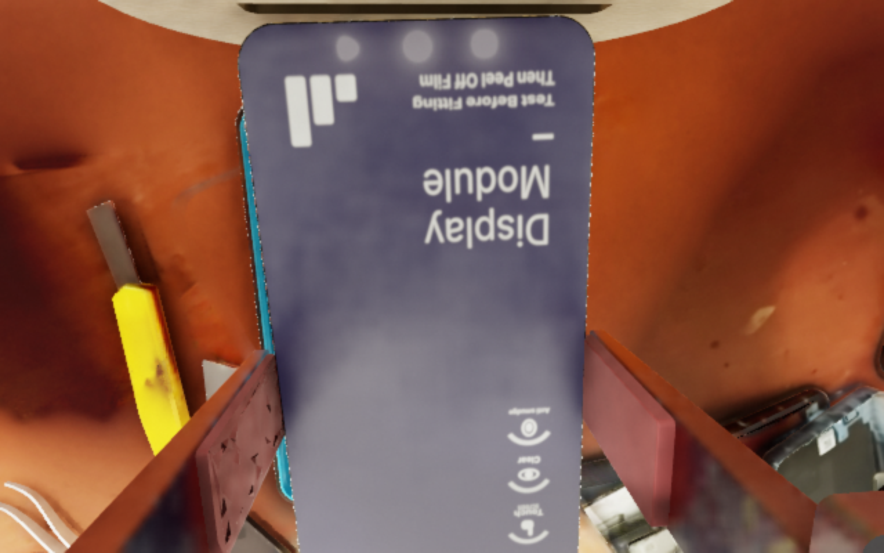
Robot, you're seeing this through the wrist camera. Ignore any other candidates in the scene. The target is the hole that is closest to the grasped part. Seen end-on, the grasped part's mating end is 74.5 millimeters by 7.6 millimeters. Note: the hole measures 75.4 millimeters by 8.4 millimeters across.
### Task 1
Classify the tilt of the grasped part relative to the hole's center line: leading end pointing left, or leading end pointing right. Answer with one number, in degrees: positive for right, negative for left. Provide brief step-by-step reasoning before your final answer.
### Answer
Leading end at (417, 22)
50 mm back along its center line: (427, 255)
If it were straight, that would be at (424, 255)
The difference has a component of 3.4 px right
At about 4.27 px/mm, that's 3.4 / 4.27 = 0.8 mm
Its tail end leans asin(0.8 / 50) = 1° that way, so its leading end points left
=> -1

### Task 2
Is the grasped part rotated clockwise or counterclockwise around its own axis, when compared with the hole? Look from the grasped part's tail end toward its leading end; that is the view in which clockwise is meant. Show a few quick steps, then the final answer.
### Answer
Across its leading end, its midline runs from (256, 26) to (574, 18)
Matched to the hole, that would run from (254, 24) to (572, 19)
So it's rolled about 2° counterclockwise
=> counterclockwise

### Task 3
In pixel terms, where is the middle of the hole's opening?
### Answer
(429, 9)

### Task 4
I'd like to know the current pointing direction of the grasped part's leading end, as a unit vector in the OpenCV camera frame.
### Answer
[-0.04, -0.97, -0.25]

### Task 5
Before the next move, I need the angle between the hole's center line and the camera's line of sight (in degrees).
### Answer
77

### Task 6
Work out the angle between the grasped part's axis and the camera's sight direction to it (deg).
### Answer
78

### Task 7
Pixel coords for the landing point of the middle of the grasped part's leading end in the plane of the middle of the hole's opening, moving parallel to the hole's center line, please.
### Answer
(417, 10)

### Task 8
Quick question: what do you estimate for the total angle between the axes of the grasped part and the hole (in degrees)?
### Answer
1
